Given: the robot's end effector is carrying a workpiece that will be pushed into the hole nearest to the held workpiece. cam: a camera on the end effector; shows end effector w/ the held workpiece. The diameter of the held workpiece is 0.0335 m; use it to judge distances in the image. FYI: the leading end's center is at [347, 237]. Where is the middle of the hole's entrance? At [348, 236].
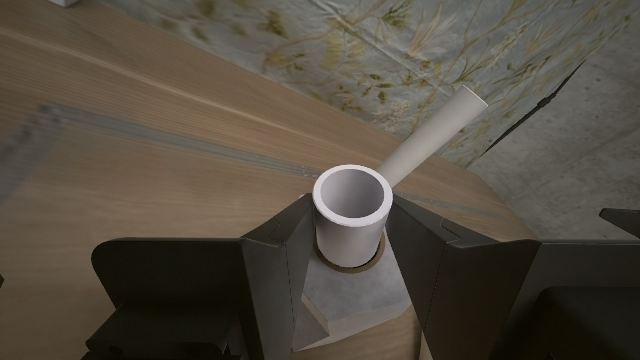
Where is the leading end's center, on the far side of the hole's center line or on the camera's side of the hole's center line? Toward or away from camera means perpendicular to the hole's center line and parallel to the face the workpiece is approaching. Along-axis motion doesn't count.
camera's side
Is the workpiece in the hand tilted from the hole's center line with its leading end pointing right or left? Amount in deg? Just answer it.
left, 1 degree
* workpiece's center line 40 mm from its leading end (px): [351, 192]
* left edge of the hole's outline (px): [316, 233]
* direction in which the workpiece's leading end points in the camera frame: [0.04, 0.67, 0.74]
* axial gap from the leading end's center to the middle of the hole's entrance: 9.5 mm
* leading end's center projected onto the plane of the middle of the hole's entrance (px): [346, 245]
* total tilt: 1 degree
